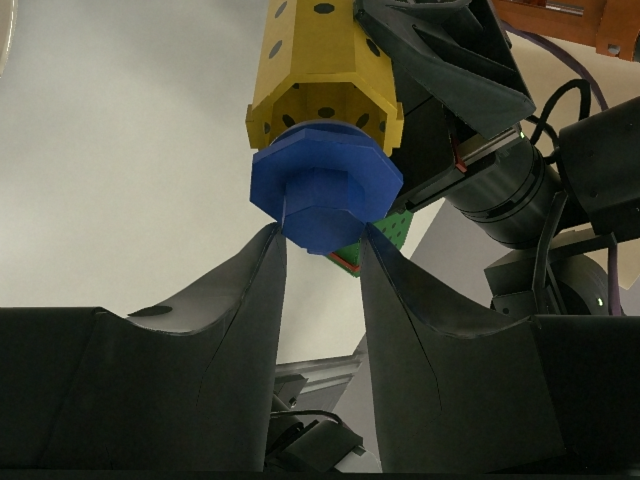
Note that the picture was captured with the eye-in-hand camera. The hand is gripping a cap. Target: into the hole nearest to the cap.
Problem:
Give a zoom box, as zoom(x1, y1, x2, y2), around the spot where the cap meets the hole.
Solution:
zoom(230, 0, 490, 260)
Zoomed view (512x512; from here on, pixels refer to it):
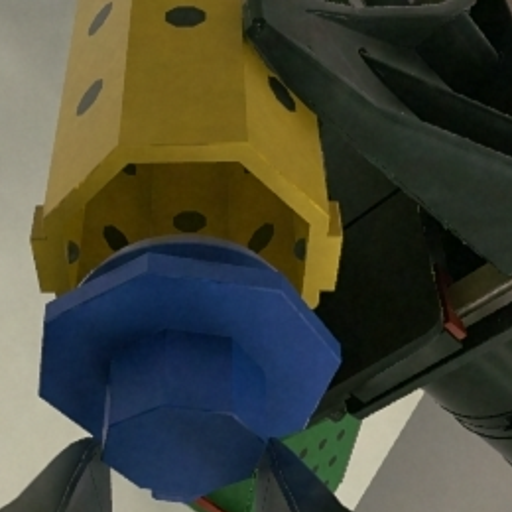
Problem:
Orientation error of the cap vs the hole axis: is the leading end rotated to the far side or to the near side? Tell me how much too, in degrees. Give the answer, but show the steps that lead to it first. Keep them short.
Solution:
Leading end at [185, 309]
20 mm back along its center line: [183, 406]
If it were straight, that would be at [184, 399]
The difference has a component of 6.7 px to the far side
At about 4.14 px/mm, that's 6.7 / 4.14 = 1.6 mm
Its back end leans asin(1.6 / 20) = 5° that way, so its leading end points to the near side
=> near side, 5°
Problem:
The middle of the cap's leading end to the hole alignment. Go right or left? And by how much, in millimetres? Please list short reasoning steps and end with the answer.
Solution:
Leading end at [185, 309], hole at [185, 266]
Gap along the axis ≈ 5.0 mm
Pushed straight in, it lands at [186, 289]
Its miss has a component of 0.9 px right
Scale that way ≈ 5.87 px/mm
Offset = 0.9 / 5.87 = 0.2 mm
=> left, 0.2 mm
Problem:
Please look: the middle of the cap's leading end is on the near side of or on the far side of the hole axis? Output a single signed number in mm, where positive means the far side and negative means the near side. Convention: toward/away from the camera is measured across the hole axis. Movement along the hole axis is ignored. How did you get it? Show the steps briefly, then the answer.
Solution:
Leading end at [185, 309], hole at [185, 266]
Gap along the axis ≈ 5.0 mm
Pushed straight in, it lands at [186, 289]
Its miss has a component of 22.6 px to the far side
Scale that way ≈ 4.49 px/mm
Offset = 22.6 / 4.49 = 5.0 mm
=> 5.0
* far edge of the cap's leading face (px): [184, 374]
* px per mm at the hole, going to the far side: 4.6
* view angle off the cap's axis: 48°
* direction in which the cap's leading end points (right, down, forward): [0.02, -0.86, 0.52]
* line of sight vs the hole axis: 41°
